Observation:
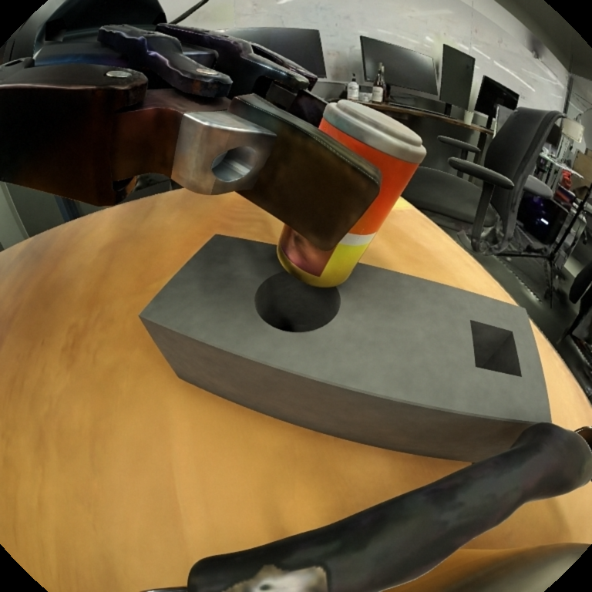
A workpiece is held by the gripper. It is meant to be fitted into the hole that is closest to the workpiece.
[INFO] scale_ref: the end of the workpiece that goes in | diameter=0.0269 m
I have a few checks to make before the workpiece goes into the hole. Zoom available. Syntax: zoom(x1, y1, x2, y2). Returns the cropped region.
zoom(150, 20, 500, 370)
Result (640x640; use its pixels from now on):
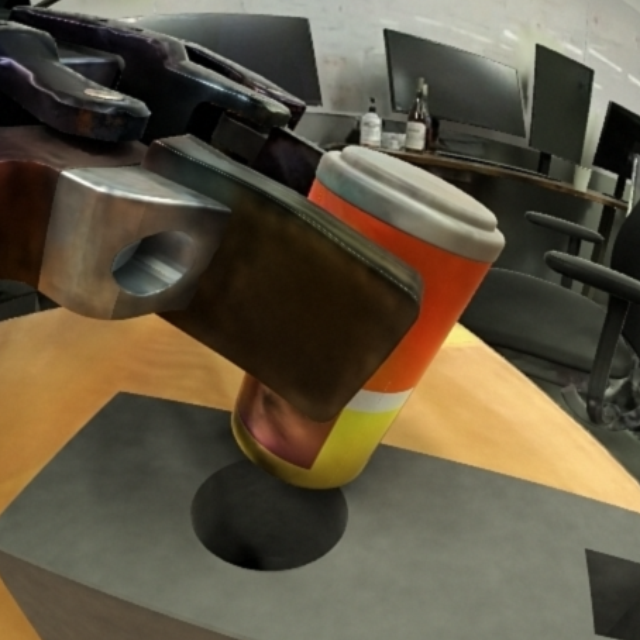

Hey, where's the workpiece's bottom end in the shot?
(299, 435)

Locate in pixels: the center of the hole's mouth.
(269, 507)

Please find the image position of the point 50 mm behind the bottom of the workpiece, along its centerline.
(421, 183)

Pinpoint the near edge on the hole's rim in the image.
(264, 571)

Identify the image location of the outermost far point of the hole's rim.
(273, 456)

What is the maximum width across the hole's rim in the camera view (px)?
158 px

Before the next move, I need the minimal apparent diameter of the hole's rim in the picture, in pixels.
114 px

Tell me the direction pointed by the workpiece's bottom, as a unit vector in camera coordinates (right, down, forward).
[-0.29, 0.59, 0.76]

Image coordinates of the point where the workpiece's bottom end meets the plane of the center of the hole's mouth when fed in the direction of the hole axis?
(298, 457)

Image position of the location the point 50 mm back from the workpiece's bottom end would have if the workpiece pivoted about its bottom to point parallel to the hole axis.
(313, 154)

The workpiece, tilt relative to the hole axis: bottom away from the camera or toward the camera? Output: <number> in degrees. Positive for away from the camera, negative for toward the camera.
6

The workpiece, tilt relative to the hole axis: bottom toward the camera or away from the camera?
Away

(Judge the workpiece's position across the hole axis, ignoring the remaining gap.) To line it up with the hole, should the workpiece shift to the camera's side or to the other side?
the camera's side

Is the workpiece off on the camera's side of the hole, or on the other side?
the other side

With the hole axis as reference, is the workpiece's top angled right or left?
Right
